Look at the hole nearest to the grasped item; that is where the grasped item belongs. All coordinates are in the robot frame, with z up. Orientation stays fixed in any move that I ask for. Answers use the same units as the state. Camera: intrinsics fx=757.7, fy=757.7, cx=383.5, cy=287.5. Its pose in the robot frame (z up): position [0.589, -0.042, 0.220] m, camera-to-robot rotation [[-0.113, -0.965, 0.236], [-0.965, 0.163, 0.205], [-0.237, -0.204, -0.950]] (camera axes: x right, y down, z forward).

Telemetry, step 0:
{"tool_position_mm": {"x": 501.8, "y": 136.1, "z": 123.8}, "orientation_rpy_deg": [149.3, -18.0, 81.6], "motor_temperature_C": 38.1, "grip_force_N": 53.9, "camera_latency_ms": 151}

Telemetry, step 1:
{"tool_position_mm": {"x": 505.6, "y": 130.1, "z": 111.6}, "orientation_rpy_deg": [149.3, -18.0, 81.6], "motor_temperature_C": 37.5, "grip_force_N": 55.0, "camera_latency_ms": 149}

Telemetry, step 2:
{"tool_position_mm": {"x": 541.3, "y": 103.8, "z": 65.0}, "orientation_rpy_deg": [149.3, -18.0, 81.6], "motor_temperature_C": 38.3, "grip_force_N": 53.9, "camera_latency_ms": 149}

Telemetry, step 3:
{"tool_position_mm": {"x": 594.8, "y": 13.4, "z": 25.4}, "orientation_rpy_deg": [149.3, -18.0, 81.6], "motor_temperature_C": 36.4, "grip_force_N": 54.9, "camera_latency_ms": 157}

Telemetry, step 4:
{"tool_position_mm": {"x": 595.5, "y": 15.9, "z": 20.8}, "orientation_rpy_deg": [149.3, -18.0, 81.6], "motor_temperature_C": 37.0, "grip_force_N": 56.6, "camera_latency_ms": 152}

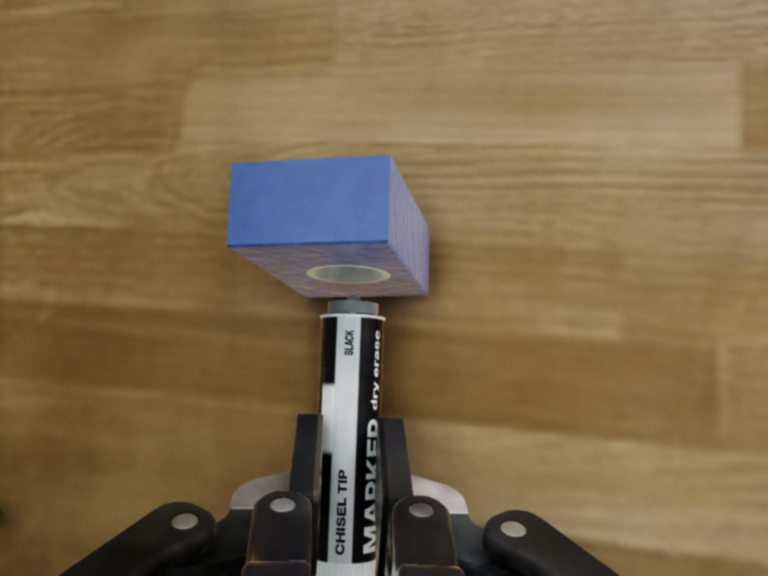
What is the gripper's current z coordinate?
20.8

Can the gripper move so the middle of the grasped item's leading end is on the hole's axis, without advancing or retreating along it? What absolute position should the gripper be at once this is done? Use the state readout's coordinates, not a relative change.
{"x": 595.5, "y": 15.6, "z": 27.3}

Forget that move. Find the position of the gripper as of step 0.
{"x": 501.8, "y": 136.1, "z": 123.8}
